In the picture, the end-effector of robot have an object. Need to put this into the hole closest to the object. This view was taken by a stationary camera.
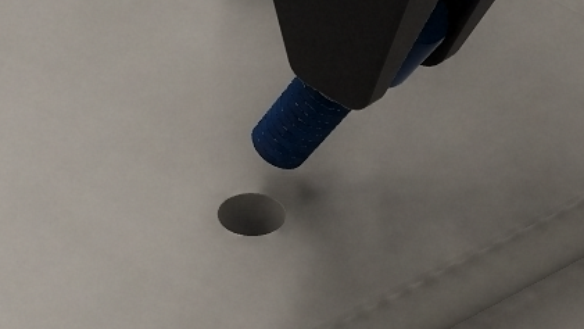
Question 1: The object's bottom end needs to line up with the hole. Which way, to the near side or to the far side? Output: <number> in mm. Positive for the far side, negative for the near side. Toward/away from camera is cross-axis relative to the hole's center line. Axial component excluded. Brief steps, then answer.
Leading end at (277, 146), hole at (251, 213)
Gap along the axis ≈ 5.5 mm
Pushed straight in, it lands at (275, 179)
Its miss has a component of 34.7 px to the far side
Scale that way ≈ 4.51 px/mm
Offset = 34.7 / 4.51 = 7.7 mm
So: -7.7
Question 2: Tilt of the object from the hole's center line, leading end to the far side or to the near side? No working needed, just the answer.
Far side
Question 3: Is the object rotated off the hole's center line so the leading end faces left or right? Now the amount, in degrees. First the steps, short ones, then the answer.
Leading end at (277, 146)
10 mm back along its center line: (316, 101)
If it were straight, that would be at (281, 82)
The difference has a component of 36.6 px right
At about 7.87 px/mm, that's 36.6 / 7.87 = 4.7 mm
Its back end leans asin(4.7 / 10) = 28° that way, so its leading end points left
So: Left, 28 deg
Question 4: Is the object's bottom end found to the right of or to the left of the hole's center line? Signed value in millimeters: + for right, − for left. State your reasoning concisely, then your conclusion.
Leading end at (277, 146), hole at (251, 213)
Gap along the axis ≈ 5.5 mm
Pushed straight in, it lands at (275, 179)
Its miss has a component of 22.0 px right
Scale that way ≈ 7.35 px/mm
Offset = 22.0 / 7.35 = 3.0 mm
So: 3.0
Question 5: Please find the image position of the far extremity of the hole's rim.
(253, 192)
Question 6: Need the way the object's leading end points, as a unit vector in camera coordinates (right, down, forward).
[-0.39, 0.43, 0.81]
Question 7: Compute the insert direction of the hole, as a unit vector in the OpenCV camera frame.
[0.05, 0.70, 0.71]
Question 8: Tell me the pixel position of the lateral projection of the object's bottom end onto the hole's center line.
(253, 180)
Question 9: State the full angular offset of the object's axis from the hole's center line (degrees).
31 deg
